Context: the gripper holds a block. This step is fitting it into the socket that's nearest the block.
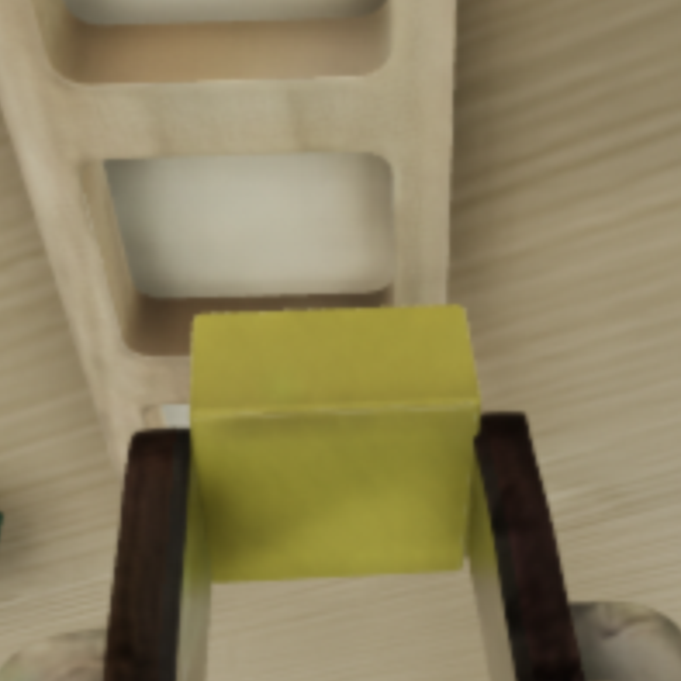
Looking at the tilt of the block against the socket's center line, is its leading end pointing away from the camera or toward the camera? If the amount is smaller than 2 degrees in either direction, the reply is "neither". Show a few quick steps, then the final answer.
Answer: If it were straight, the block would be seen about 53° from end-on
It's seen about 46° from end-on
Its back end leans 53 - 46 = 7° toward the camera, so its leading end points away from the camera
=> Away
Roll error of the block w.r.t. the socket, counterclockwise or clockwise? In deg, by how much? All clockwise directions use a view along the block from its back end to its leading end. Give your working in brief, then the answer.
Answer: Across its leading end, its midline runs from (201, 402) to (456, 391)
Matched to the socket, that would run from (201, 406) to (456, 387)
So it's rolled about 2° clockwise
=> 2 degrees clockwise
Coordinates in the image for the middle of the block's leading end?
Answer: (329, 396)
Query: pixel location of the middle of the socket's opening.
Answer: (249, 264)
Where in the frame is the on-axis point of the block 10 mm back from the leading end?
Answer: (334, 457)
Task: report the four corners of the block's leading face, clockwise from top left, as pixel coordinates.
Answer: (191, 309), (464, 299), (449, 472), (209, 483)
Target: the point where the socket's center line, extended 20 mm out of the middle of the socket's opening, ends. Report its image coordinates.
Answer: (242, 381)
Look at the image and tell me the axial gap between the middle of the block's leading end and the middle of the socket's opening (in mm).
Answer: 22.5
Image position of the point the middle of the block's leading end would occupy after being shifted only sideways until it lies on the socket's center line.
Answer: (241, 397)
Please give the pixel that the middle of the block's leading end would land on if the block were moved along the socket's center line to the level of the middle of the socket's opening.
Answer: (330, 264)
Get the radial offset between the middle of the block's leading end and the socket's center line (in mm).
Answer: 10.9
